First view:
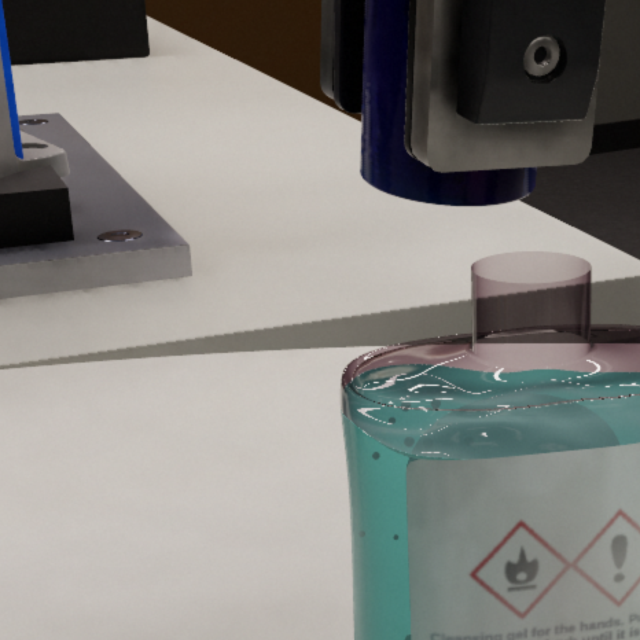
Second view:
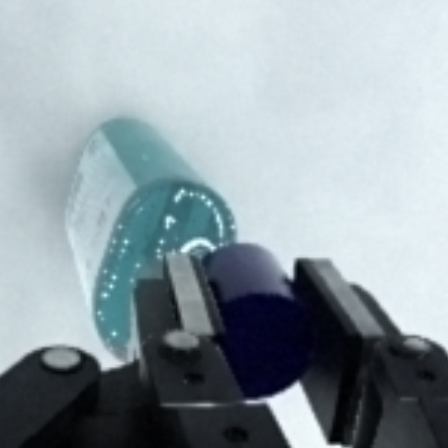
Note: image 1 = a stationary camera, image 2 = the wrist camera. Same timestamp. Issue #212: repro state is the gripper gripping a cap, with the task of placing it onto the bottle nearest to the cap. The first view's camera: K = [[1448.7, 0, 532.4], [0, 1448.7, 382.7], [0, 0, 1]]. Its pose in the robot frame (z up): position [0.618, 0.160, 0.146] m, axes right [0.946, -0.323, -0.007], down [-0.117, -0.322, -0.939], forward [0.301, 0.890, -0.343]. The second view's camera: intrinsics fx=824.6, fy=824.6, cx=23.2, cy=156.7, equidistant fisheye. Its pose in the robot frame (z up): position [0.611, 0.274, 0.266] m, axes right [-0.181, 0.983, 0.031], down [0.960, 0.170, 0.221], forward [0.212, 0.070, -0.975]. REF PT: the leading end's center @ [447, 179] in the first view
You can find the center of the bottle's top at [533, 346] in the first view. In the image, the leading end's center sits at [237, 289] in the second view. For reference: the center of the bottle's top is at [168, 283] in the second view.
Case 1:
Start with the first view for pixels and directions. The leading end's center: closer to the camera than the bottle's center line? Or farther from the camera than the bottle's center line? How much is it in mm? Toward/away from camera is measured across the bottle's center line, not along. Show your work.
The first view: leading end at [447, 179], bottle at [533, 346]
The second view: leading end at [237, 289], bottle at [168, 283]
Let g be the gap along the axis, d the offset away from the first view's camera, and s the offset to the right in the first view
s ≈ -10.4 mm
In the first view it looks 21.3 mm out along the axis: 0.95 g + 0.32 d + 0.01 s = 21.3
In the second view it looks 8.3 mm out along the axis: 0.42 g + 0.76 d + 0.5 s = 8.3
Solving: g = 20.3 mm, d = 6.5 mm
Answer: Farther, 6.5 mm
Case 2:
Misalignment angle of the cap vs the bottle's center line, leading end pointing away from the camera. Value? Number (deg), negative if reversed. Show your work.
Leading end at [447, 179]
10 mm back along its center line: [453, 101]
If it were straight, that would be at [445, 99]
The difference has a component of 1.1 px closer to the camera
At about 1.3 px/mm, that's 1.1 / 1.3 = 0.8 mm
Its rear end leans asin(0.8 / 10) = 5° that way, so its leading end points farther from the camera
Answer: 5
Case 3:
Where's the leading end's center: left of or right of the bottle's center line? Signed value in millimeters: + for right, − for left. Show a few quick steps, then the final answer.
Leading end at [447, 179], bottle at [533, 346]
Gap along the axis ≈ 20.3 mm
Pushed straight on, it lands at [452, 331]
Its miss has a component of 80.9 px left
Scale that way ≈ 7.74 px/mm
Offset = 80.9 / 7.74 = 10.5 mm
Answer: -10.5
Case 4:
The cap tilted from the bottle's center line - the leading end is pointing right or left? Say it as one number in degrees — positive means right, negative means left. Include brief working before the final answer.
Leading end at [447, 179]
10 mm back along its center line: [453, 101]
If it were straight, that would be at [445, 99]
The difference has a component of 8.1 px right
At about 8.08 px/mm, that's 8.1 / 8.08 = 1.0 mm
Its rear end leans asin(1.0 / 10) = 6° that way, so its leading end points left
Answer: -6
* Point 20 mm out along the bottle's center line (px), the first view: [532, 192]
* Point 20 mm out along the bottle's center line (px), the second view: [186, 317]
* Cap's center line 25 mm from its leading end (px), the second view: [256, 345]
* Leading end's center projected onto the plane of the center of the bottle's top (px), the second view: [213, 258]
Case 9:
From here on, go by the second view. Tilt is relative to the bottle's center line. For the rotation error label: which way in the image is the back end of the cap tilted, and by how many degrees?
Left, 7°
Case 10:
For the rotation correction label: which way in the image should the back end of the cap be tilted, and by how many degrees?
Right, 7°
